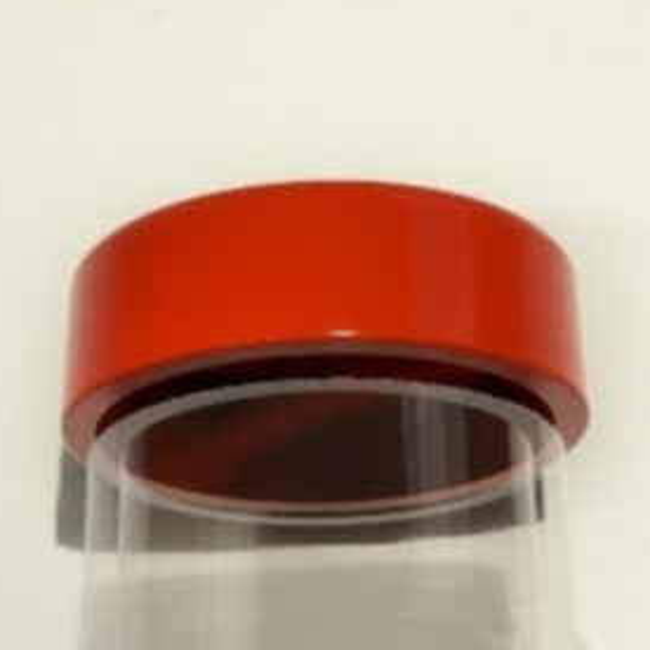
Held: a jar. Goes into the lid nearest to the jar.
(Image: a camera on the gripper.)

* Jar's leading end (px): [326, 456]
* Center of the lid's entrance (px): [325, 432]
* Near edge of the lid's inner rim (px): [323, 352]
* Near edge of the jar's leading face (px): [324, 376]
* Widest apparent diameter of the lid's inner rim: 463 px
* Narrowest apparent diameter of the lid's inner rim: 145 px
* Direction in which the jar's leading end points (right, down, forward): [-0.02, -0.87, 0.50]
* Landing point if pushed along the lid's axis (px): [325, 409]
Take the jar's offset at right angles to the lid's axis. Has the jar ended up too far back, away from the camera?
No
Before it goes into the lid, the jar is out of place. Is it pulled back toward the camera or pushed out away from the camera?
Pulled back
